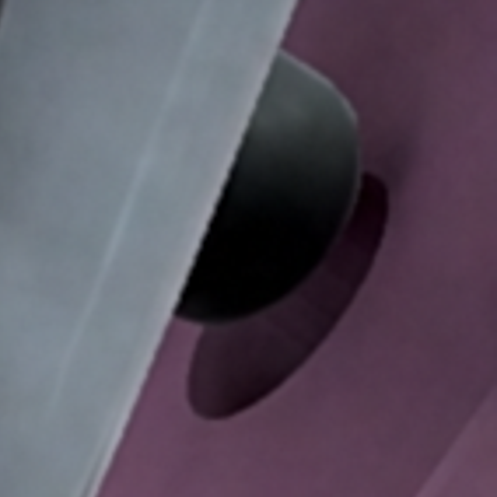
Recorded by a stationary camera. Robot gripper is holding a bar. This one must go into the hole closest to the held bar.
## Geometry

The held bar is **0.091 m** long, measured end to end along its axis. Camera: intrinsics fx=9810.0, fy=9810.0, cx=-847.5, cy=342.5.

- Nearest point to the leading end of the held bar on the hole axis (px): (273, 285)
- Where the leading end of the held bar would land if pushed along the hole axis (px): (325, 248)
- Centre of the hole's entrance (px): (287, 295)
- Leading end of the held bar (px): (311, 237)
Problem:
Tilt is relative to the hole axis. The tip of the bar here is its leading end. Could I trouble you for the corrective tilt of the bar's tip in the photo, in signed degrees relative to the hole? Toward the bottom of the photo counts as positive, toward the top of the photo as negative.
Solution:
+4°
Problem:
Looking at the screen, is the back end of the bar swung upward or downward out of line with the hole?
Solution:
downward
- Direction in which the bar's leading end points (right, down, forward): [0.80, 0.48, 0.37]
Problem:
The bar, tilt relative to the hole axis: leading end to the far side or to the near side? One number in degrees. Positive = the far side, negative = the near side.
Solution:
6
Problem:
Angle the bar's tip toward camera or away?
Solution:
toward
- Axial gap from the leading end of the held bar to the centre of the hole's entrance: 1.0 mm
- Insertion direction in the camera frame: [0.78, 0.56, 0.28]
